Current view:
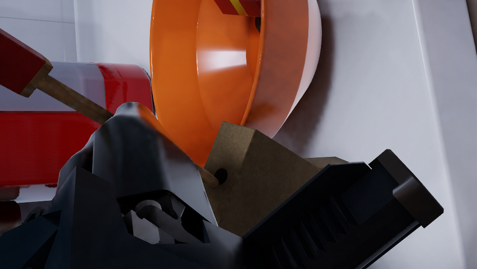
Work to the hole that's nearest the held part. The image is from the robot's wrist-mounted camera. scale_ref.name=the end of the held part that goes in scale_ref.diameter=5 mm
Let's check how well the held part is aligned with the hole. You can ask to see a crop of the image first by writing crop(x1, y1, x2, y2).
crop(170, 130, 270, 230)
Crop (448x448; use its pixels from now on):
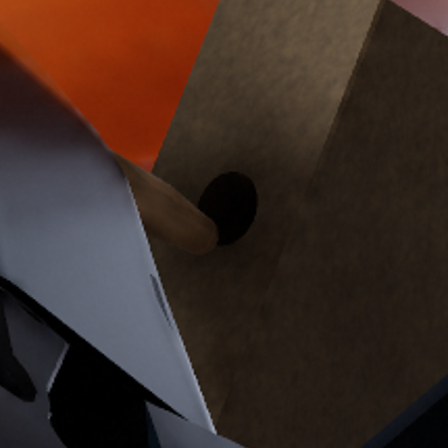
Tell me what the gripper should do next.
Swing the held part's tail end 5° down in the image, pivoting on its leading end. Move the held part 3.4 mm up in the image and 1.0 mm farther from the camera. Then push it straight in.
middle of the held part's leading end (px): [210, 241]
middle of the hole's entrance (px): [226, 208]
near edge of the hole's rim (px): [253, 220]
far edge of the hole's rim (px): [200, 197]
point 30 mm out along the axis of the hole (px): [10, 110]
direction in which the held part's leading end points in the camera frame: [0.54, 0.41, 0.73]
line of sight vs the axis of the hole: 41°
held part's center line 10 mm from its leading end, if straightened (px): [142, 212]
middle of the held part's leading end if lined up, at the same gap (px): [217, 204]
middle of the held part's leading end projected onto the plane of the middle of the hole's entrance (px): [219, 245]
